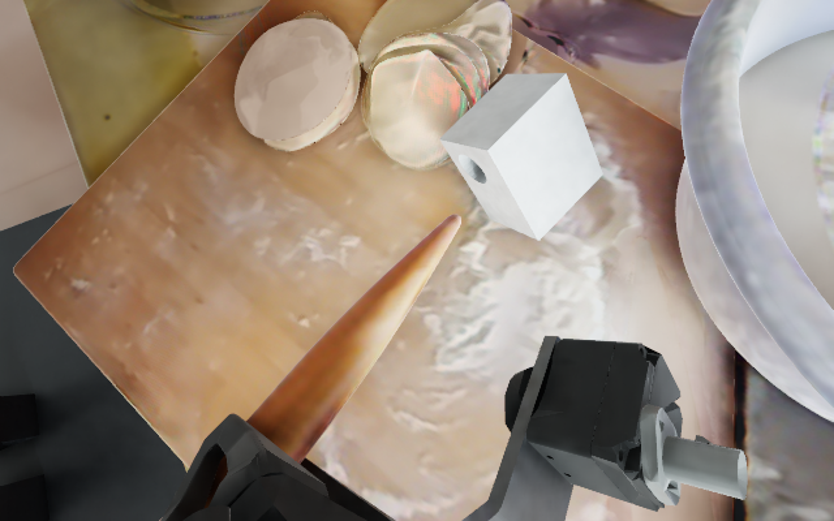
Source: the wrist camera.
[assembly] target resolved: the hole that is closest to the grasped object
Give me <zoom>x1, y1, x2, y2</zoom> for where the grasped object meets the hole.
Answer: <zoom>340, 120, 550, 330</zoom>
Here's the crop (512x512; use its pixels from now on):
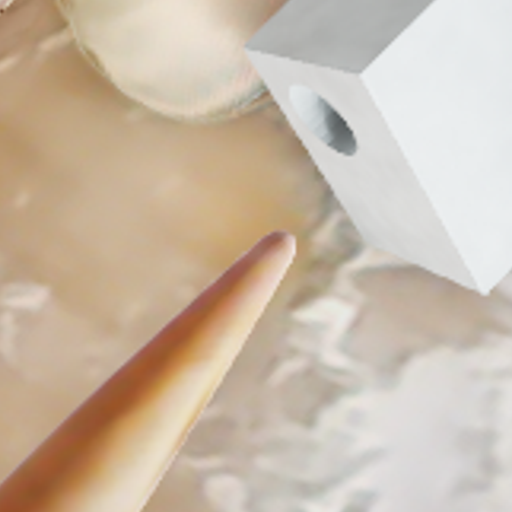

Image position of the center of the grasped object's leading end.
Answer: (287, 236)

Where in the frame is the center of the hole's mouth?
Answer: (323, 121)

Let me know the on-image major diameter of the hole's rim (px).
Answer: 93

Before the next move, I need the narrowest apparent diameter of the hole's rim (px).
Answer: 33

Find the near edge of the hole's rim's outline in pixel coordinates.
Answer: (334, 107)

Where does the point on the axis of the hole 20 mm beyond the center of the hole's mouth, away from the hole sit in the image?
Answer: (248, 194)

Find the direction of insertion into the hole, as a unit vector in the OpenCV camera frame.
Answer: [0.70, -0.70, 0.10]

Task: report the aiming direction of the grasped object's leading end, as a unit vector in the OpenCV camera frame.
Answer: [0.61, -0.74, 0.28]

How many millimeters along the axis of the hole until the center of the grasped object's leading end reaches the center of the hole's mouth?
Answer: 19.6 mm

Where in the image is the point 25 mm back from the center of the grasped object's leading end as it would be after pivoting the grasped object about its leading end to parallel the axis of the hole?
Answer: (194, 329)

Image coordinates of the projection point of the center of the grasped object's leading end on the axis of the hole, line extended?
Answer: (250, 192)

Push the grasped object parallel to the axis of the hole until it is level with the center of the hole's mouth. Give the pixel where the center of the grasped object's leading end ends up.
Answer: (359, 164)

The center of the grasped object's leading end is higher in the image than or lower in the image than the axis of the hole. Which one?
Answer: lower

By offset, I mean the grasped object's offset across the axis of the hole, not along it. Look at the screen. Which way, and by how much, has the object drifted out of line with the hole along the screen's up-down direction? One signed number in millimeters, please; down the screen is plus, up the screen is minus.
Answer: +10.6 mm

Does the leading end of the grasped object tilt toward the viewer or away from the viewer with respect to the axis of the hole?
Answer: away

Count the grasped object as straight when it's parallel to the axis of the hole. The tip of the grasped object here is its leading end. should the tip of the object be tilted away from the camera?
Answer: no

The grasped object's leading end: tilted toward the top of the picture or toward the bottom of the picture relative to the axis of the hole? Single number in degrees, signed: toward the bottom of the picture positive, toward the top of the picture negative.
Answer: -4.9

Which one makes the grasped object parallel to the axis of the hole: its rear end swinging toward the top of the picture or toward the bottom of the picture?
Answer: up

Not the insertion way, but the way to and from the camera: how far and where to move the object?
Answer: 2.6 mm closer to the camera
